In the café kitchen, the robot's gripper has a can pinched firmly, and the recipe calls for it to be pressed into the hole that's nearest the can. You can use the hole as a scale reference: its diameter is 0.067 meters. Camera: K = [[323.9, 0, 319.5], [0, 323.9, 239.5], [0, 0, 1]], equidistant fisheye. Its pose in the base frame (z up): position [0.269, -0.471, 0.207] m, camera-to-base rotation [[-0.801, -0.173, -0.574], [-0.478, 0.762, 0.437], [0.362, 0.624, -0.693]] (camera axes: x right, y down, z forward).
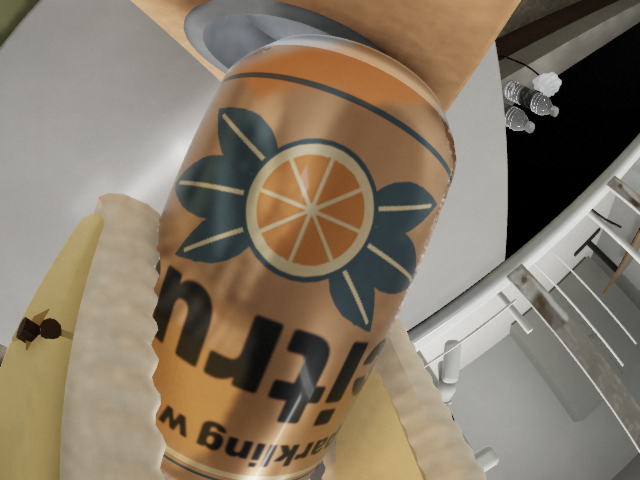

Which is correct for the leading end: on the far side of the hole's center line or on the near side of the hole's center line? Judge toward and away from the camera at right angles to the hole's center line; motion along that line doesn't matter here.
Near side
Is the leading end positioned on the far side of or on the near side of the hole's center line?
Near side
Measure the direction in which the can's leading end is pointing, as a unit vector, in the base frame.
[-0.14, -0.89, -0.42]
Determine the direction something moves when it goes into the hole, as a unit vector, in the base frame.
[-0.07, -0.92, -0.38]
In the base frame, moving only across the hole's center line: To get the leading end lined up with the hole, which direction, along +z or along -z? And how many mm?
-z, 20 mm
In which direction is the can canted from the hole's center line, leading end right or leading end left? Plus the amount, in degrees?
Right, 2°
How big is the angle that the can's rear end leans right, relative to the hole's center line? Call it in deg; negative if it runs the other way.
-2
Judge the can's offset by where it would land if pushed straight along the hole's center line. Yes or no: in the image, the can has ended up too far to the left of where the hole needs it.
No
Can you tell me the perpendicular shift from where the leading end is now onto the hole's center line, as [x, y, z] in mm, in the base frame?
[8.7, 7.6, -19.8]
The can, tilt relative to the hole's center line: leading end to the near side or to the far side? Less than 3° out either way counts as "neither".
Far side
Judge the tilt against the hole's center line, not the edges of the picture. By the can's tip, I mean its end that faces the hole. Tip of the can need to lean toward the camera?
Yes
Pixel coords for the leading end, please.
[353, 94]
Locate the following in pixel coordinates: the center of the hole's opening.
[298, 74]
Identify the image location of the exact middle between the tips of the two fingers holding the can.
[265, 269]
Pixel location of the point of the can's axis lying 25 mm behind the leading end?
[317, 174]
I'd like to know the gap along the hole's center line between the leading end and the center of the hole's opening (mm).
5 mm
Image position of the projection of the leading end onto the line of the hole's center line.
[292, 87]
